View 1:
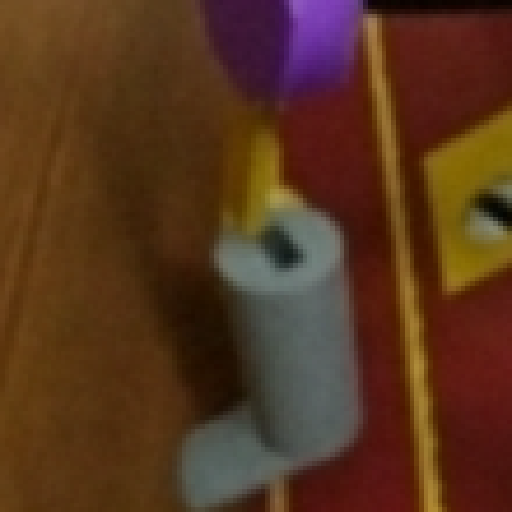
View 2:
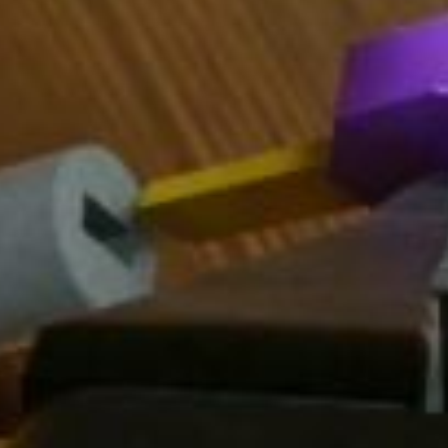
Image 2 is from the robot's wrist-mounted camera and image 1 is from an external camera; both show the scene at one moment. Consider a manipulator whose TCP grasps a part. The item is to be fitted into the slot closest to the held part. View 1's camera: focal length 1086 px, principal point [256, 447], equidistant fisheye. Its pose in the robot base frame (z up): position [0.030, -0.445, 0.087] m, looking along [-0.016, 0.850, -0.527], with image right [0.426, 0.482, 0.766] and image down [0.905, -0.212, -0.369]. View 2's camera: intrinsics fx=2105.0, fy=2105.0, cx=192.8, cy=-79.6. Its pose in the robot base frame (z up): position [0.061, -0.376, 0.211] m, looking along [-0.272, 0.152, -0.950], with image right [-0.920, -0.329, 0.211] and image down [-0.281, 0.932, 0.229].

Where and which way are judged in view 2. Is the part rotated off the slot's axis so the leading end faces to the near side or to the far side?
far side
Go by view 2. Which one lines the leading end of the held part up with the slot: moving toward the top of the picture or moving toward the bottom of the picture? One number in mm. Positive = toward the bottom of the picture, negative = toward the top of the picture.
0.0
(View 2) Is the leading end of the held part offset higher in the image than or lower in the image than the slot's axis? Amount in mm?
0.0 mm
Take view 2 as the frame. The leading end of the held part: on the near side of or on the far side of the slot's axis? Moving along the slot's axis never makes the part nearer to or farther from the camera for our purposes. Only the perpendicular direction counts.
far side
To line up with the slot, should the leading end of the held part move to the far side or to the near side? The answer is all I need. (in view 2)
near side
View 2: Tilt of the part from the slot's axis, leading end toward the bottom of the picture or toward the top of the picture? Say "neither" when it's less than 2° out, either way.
neither
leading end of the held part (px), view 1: [241, 226]
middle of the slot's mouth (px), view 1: [278, 246]
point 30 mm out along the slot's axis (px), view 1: [245, 63]
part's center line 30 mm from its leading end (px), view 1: [261, 56]
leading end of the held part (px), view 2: [152, 219]
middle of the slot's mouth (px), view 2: [108, 231]
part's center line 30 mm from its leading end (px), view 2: [388, 162]
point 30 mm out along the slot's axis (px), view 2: [385, 155]
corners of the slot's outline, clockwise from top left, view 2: [84, 190], [135, 234], [132, 271], [80, 228]
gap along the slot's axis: 1.9 mm
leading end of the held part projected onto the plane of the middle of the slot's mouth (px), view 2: [135, 223]
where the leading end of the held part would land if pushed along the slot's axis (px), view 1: [243, 236]
